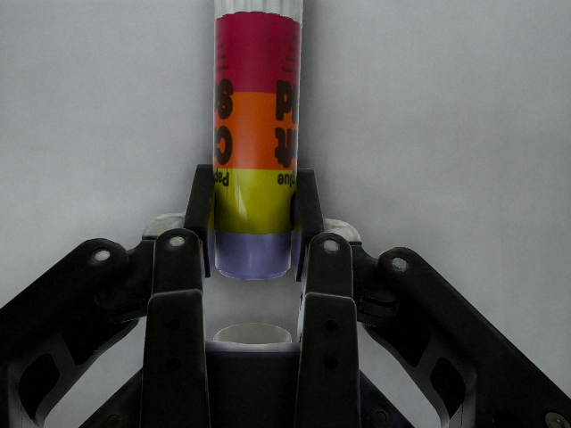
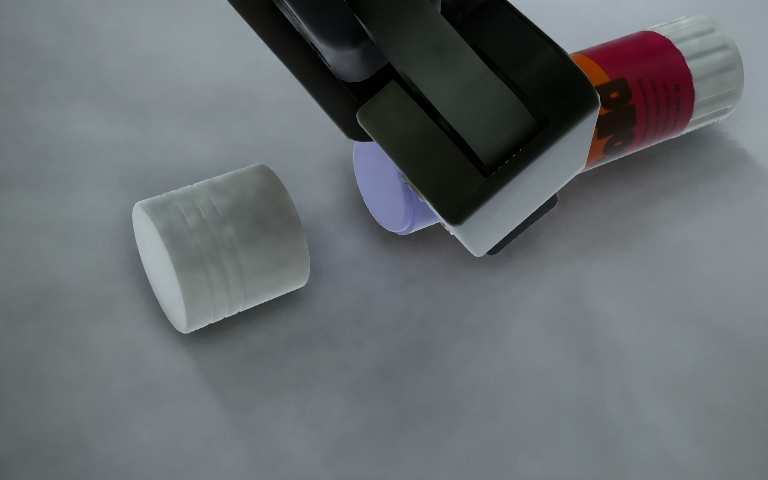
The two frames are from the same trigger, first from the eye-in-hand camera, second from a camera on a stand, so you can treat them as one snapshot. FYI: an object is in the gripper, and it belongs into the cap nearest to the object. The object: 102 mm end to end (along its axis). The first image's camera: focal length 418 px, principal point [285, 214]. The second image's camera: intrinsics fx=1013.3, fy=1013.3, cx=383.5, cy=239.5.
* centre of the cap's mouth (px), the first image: [252, 337]
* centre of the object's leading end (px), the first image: [252, 271]
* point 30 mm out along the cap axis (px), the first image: [253, 258]
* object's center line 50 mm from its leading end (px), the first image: [255, 130]
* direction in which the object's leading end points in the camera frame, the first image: [-0.03, 0.99, 0.12]
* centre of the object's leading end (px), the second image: [377, 183]
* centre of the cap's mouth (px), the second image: [278, 225]
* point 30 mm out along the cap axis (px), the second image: [393, 183]
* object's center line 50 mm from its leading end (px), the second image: [550, 121]
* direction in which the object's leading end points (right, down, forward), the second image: [-0.86, 0.33, -0.40]
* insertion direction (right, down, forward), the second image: [-0.85, 0.33, -0.41]
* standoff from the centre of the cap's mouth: 25.6 mm
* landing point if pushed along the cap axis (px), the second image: [278, 218]
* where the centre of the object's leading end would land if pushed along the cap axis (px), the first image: [252, 339]
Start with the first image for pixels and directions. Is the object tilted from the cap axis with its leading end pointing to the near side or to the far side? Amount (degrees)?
0 degrees
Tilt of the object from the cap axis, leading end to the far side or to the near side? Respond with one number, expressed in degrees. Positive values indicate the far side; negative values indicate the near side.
0
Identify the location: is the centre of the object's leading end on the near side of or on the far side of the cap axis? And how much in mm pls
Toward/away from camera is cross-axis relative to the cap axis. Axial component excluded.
near side, 1.9 mm
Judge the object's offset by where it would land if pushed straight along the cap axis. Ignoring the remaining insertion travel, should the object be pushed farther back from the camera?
Yes.
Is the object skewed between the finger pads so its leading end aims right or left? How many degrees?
right, 1 degree
